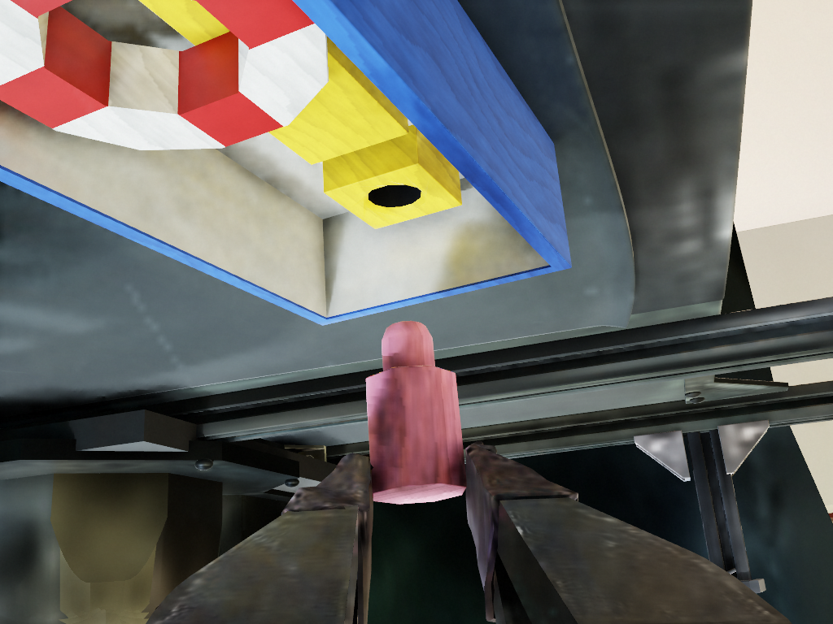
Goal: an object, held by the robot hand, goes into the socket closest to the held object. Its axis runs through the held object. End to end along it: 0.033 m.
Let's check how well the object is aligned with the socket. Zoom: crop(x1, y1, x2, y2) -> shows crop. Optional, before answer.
crop(100, 120, 500, 520)
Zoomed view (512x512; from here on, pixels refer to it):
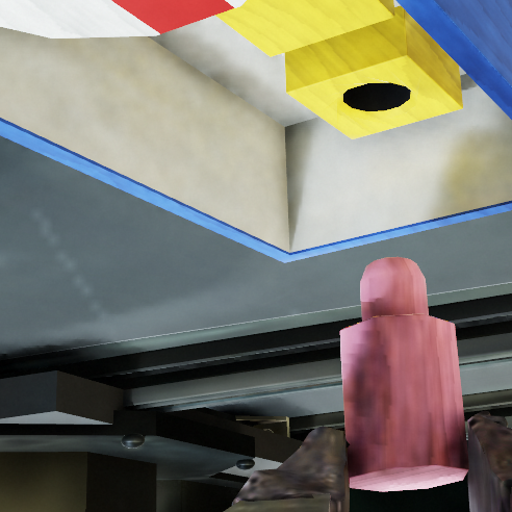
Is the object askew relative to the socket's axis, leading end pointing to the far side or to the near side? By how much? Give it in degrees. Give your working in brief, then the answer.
If it were straight, the object would be seen about 72° from end-on
It's seen about 68° from end-on
Its rear end leans 72 - 68 = 4° to the near side, so its leading end points to the far side
=> far side, 4°
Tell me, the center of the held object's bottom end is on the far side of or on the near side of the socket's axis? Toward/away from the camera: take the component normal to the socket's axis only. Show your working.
Leading end at (391, 265), socket at (377, 101)
Gap along the axis ≈ 29.2 mm
Pushed straight in, it lands at (378, 96)
Its miss has a component of 4.7 px to the near side
Scale that way ≈ 2.75 px/mm
Offset = 4.7 / 2.75 = 1.7 mm
=> near side
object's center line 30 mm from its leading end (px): (406, 458)
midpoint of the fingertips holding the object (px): (405, 451)
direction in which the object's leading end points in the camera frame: [-0.08, -0.92, 0.39]
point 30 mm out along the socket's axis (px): (389, 274)
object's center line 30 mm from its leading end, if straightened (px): (405, 461)
